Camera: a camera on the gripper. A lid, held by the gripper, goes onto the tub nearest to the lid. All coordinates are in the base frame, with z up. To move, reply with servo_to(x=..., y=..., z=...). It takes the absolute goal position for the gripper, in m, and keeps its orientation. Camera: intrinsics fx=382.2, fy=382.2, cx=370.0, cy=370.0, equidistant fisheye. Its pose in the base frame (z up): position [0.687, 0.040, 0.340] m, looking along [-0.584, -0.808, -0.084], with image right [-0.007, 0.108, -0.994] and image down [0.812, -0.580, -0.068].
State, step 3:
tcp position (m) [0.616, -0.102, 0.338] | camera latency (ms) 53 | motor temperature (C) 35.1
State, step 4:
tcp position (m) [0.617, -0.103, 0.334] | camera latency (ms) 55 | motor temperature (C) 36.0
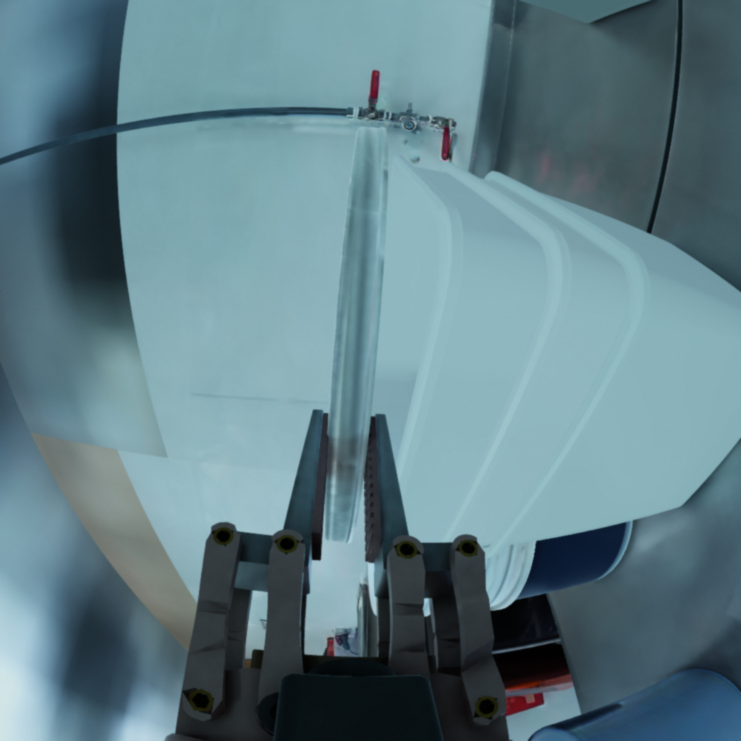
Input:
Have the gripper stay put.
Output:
servo_to(x=0.617, y=-0.103, z=0.334)
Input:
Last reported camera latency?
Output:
55 ms
